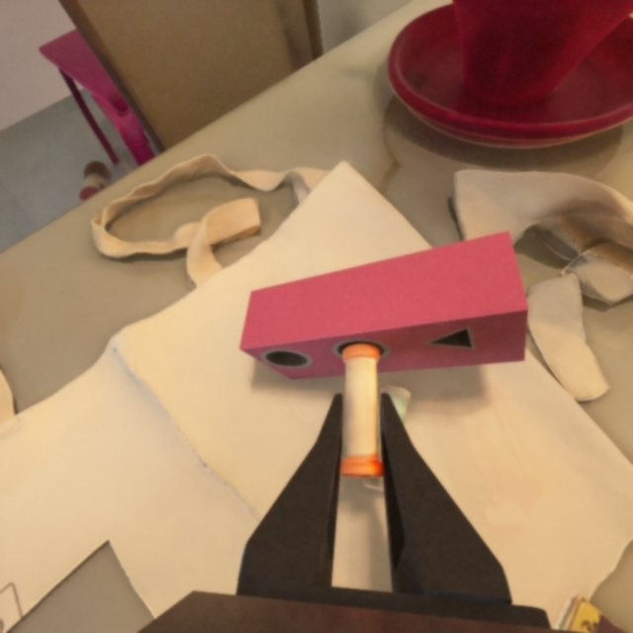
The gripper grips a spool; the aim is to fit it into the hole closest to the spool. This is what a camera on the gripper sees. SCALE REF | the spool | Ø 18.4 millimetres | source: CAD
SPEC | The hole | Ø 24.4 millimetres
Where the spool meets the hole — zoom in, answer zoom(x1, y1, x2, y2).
zoom(300, 340, 470, 510)
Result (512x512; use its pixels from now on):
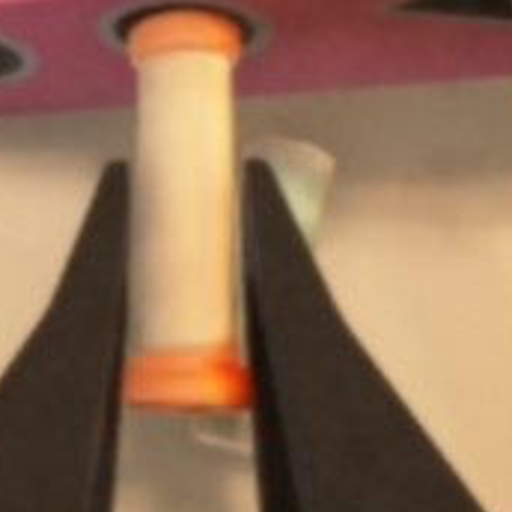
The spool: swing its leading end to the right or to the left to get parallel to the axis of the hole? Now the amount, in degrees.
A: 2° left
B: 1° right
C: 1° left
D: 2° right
D
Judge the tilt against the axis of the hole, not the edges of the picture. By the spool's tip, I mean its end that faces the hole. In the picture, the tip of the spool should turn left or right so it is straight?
right
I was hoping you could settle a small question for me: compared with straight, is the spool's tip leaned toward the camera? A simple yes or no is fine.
No
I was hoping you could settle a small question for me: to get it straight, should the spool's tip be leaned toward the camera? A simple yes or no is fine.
Yes
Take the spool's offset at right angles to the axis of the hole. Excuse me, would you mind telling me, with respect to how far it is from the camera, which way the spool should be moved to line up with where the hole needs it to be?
Farther from the camera
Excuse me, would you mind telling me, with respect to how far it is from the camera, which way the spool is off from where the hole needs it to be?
Too near the camera
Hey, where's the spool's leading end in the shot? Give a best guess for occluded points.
[183, 30]
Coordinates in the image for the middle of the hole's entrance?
[184, 31]
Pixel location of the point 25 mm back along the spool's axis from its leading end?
[185, 176]
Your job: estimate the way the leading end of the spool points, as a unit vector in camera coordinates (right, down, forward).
[0.06, -0.86, 0.50]
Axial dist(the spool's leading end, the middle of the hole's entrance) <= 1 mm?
yes
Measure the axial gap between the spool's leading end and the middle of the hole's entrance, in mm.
0.6 mm
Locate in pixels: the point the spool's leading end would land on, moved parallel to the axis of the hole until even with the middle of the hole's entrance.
[183, 27]
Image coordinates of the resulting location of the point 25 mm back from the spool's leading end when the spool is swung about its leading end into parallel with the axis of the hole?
[180, 177]
